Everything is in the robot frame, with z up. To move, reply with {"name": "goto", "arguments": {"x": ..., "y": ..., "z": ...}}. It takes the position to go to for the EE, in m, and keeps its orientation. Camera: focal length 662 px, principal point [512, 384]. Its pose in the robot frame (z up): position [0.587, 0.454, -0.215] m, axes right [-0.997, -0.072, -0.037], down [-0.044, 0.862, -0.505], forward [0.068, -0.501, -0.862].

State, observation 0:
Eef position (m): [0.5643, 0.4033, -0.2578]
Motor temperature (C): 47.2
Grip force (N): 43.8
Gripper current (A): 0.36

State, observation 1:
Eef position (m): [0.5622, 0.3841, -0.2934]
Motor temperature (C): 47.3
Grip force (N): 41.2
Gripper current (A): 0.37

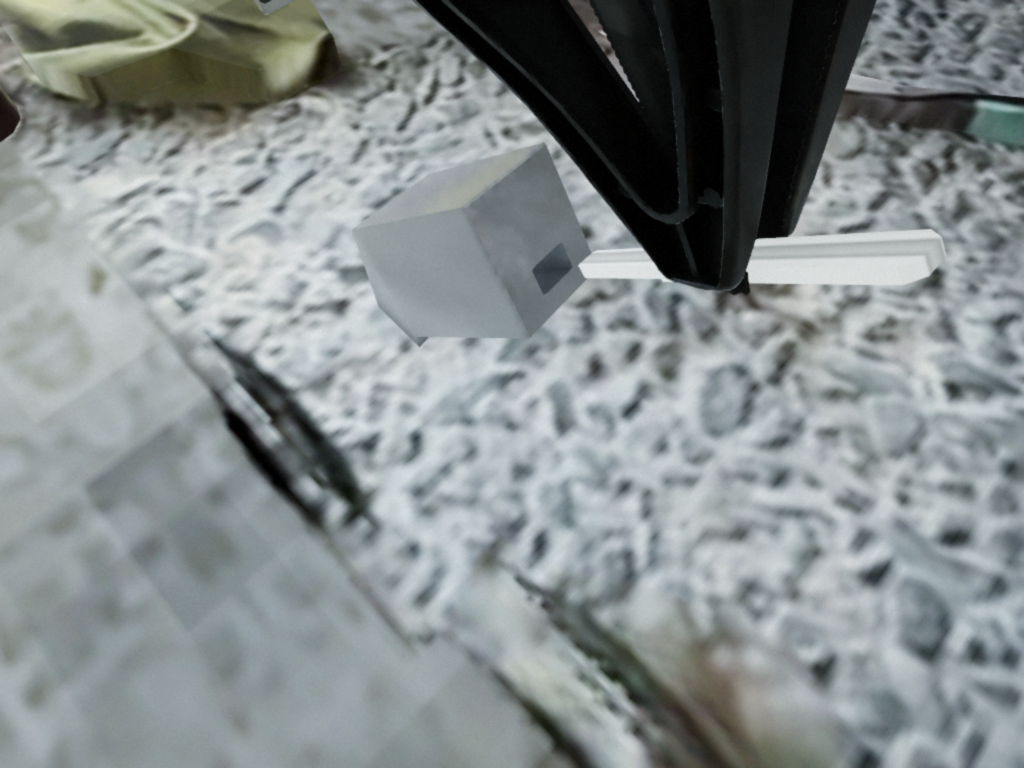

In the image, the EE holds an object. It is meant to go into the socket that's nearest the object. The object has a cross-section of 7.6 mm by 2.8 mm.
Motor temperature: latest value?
47.3 C

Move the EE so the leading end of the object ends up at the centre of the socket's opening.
{"name": "goto", "arguments": {"x": 0.5695, "y": 0.3783, "z": -0.3020}}

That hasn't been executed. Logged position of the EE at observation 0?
[0.5643, 0.4033, -0.2578]
